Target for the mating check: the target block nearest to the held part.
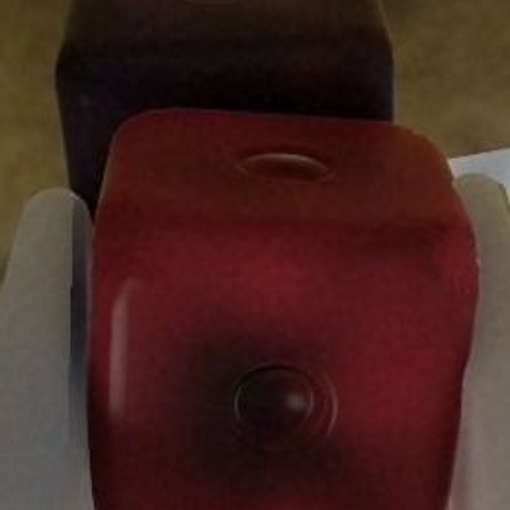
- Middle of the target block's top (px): (231, 204)
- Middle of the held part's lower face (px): (267, 254)
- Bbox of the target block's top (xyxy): [55, 50, 389, 342]
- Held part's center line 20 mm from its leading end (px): (273, 340)
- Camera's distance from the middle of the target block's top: 15.7 cm
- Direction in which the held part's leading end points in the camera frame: [-0.04, -0.39, 0.92]
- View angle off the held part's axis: 23.8°
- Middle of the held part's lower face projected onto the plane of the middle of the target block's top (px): (266, 234)
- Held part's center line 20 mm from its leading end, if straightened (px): (271, 364)

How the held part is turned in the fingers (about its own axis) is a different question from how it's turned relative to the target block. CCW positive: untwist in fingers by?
+6.2°

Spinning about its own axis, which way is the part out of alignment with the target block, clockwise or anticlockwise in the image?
It's out clockwise.

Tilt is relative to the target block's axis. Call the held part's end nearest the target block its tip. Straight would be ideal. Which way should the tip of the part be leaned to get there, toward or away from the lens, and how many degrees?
Toward the lens, 7.4°

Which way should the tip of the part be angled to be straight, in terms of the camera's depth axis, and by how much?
Toward the camera, 7.4°

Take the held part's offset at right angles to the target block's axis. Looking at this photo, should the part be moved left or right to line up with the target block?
It should be moved left.

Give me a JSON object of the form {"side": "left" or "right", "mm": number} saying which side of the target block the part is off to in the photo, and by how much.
{"side": "right", "mm": 4}

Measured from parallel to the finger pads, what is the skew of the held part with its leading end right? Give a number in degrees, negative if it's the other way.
-0.2

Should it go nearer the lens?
Yes

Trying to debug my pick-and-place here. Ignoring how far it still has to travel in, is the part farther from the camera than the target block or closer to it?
Farther
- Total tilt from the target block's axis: 7.4°
